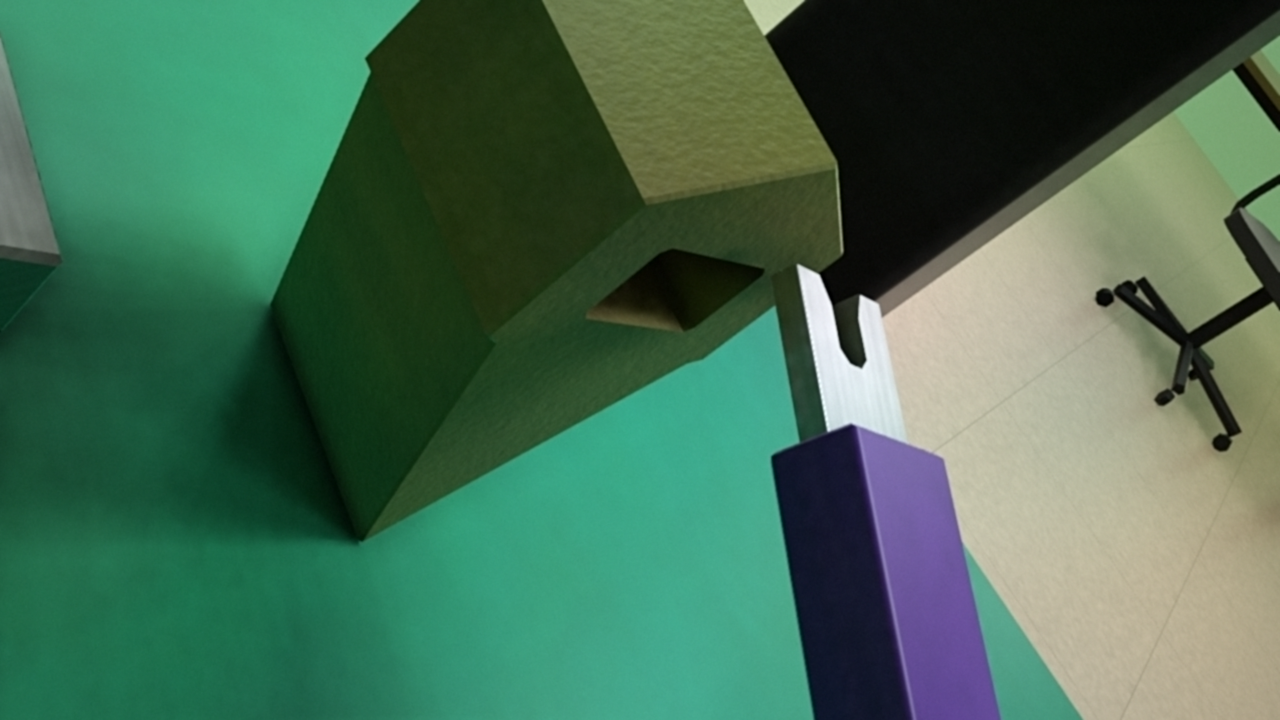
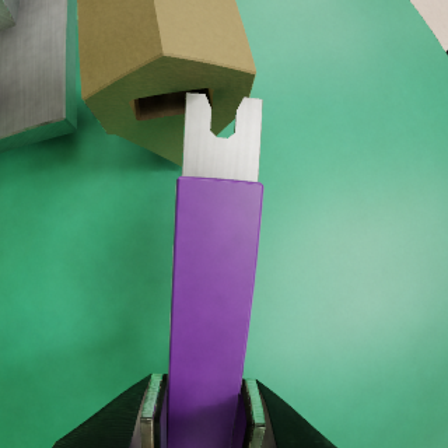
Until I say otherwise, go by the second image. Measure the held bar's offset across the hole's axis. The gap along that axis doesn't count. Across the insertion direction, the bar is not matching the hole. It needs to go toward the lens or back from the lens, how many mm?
Back from the lens, 11 mm.
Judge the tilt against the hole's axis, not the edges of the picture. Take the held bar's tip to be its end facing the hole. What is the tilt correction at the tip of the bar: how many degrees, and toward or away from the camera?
12.1° away from the camera
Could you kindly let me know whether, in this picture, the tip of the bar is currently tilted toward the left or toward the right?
The tip is tilted toward the right.
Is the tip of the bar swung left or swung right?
It's swung right.
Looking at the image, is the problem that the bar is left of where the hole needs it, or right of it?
It's right of it.
